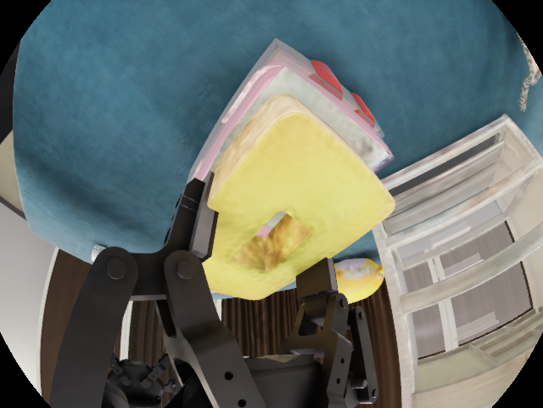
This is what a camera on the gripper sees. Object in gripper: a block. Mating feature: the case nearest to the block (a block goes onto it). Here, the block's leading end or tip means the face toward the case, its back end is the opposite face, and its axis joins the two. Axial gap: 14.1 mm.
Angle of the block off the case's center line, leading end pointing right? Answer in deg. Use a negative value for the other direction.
-4
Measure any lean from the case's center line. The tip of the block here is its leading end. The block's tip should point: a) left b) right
b
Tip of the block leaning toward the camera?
No
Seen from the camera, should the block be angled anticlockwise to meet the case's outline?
Yes
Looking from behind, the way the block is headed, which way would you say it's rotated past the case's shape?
Clockwise.
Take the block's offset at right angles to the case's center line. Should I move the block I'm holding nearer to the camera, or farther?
I should move it farther.
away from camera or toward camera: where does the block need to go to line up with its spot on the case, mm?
away from camera, 3.1 mm
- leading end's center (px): (262, 212)
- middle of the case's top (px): (270, 194)
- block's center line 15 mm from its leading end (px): (264, 234)
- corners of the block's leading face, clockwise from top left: (278, 82), (377, 175), (255, 272), (166, 242)
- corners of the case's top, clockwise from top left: (281, 60), (396, 160), (266, 247), (177, 222)
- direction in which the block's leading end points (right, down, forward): [-0.11, -0.68, 0.73]
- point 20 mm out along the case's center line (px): (272, 224)
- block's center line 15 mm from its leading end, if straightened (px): (262, 238)
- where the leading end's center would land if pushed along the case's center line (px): (262, 191)
